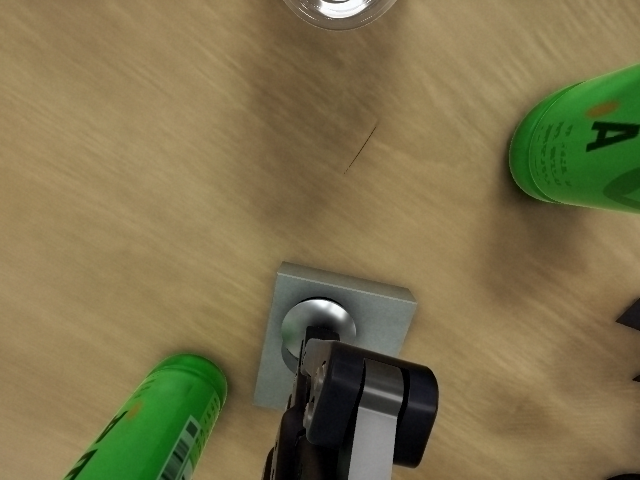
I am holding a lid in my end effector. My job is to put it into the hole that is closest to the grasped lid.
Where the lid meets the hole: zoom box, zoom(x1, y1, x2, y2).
zoom(250, 220, 460, 430)
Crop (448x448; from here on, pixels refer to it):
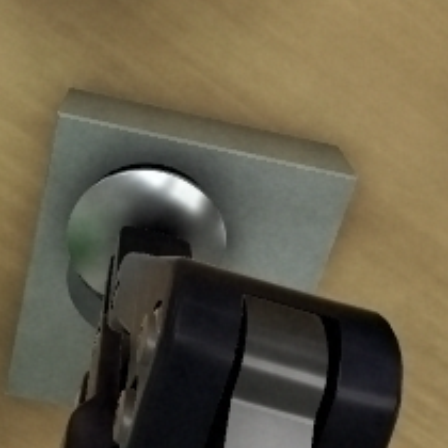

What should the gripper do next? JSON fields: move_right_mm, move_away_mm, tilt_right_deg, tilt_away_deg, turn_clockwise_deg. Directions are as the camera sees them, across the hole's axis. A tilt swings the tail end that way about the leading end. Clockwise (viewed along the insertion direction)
{"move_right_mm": 0.2, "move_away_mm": 24.2, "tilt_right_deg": -1, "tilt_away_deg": 1, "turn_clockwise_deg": 0}
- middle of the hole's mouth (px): (144, 282)
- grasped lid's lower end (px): (146, 224)
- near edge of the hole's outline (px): (148, 214)
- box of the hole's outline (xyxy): [66, 214, 222, 344]
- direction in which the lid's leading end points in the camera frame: [0.02, -0.27, 0.96]
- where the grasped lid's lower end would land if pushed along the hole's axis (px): (147, 222)
